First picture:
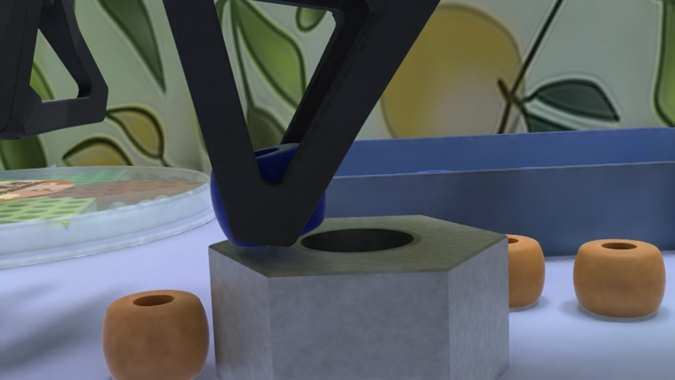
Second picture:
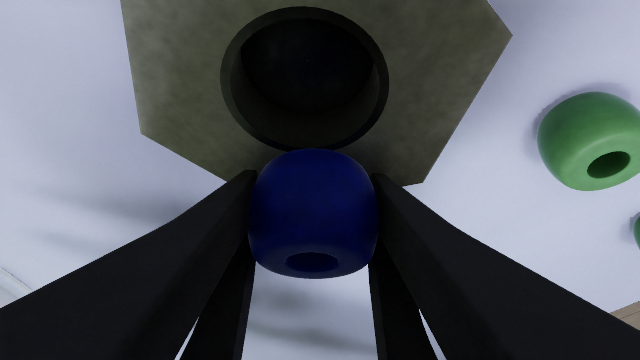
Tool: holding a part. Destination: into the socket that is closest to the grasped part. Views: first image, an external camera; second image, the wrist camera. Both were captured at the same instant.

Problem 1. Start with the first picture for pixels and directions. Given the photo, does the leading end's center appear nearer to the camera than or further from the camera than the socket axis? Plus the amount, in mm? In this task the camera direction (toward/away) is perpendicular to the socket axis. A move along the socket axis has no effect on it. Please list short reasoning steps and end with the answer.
The first picture: leading end at (278, 233), socket at (357, 239)
The second picture: leading end at (314, 176), socket at (304, 91)
Let g be the gap along the axis, d the offset away from the first picture's camera, and s the offset to the right in the first picture
s ≈ -20.2 mm
In the first picture it looks 2.2 mm out along the axis: 0.98 g + 0.21 d + 0.01 s = 2.2
In the second picture it looks 3.9 mm across the axis (right is positive): -1.0 d + 0.06 s = 3.9
Solving: g = 3.5 mm, d = -5.1 mm
=> nearer, 5.1 mm
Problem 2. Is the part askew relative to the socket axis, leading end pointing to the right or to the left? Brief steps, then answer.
Leading end at (278, 233)
20 mm back along its center line: (259, 158)
If it were straight, that would be at (274, 155)
The difference has a component of 15.3 px to the left
At about 3.99 px/mm, that's 15.3 / 3.99 = 3.8 mm
Its back end leans asin(3.8 / 20) = 11° that way, so its leading end points to the right
=> right
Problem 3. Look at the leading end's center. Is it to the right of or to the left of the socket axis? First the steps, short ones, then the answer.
Leading end at (278, 233), socket at (357, 239)
Gap along the axis ≈ 3.5 mm
Pushed straight in, it lands at (279, 247)
Its miss has a component of 78.0 px to the left
Scale that way ≈ 3.85 px/mm
Offset = 78.0 / 3.85 = 20.3 mm
=> left
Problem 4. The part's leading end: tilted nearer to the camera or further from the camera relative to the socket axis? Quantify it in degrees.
further, 2°
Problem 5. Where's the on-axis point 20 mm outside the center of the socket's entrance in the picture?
(354, 164)
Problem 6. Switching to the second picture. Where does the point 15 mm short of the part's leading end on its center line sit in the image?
(312, 235)
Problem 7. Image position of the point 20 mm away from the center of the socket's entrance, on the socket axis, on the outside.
(299, 159)
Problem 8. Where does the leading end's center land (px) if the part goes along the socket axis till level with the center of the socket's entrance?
(314, 166)
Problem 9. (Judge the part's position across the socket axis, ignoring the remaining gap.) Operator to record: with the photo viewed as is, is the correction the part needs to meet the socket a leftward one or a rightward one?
Leftward
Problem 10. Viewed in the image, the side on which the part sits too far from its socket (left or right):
Right
